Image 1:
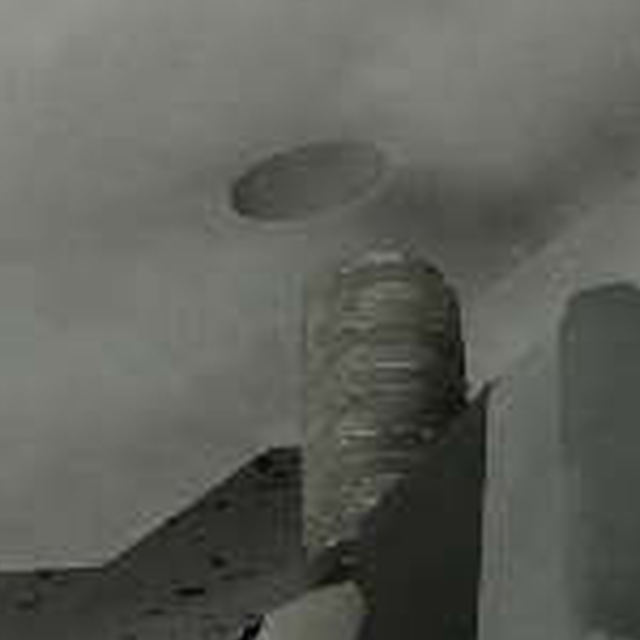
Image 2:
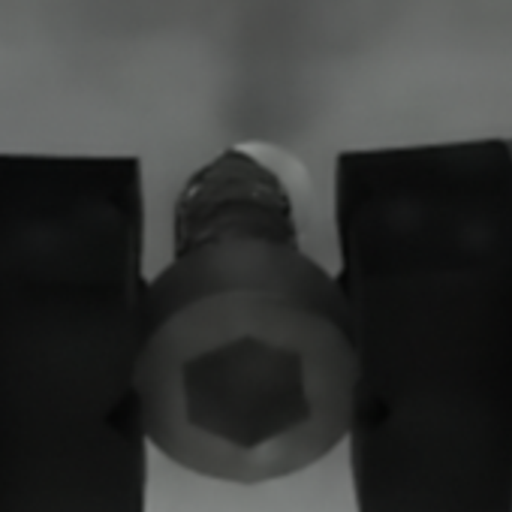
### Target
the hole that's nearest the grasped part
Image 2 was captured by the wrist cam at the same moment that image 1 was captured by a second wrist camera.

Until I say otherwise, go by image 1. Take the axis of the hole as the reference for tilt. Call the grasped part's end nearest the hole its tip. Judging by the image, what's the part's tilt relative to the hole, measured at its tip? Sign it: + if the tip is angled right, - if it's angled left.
9°

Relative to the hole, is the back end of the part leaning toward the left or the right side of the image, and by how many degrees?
Toward the left side, 9 degrees

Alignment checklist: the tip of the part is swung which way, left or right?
right

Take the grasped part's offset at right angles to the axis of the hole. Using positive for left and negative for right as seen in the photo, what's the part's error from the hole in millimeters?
-2.0 mm

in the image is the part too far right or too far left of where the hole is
too far right

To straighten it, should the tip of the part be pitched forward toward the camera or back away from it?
The tip should be pitched forward toward the camera.

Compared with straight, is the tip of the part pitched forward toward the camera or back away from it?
The tip is pitched back away from the camera.

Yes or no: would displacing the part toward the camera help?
No

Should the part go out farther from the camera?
Yes

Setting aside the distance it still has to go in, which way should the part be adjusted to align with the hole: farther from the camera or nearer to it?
Farther
